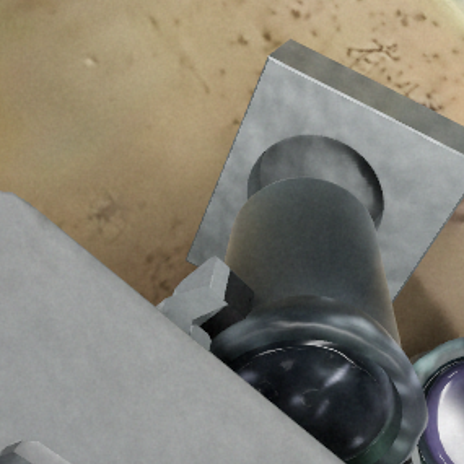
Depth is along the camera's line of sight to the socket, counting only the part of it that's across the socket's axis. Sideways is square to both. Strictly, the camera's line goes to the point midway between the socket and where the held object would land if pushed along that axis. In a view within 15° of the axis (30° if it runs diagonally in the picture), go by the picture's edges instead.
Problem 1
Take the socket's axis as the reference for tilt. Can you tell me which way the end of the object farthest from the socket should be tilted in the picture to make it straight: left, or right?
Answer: Left
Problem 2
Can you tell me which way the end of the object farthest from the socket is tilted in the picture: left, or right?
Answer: Right
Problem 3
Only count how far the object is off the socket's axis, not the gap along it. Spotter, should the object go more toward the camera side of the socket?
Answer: Yes
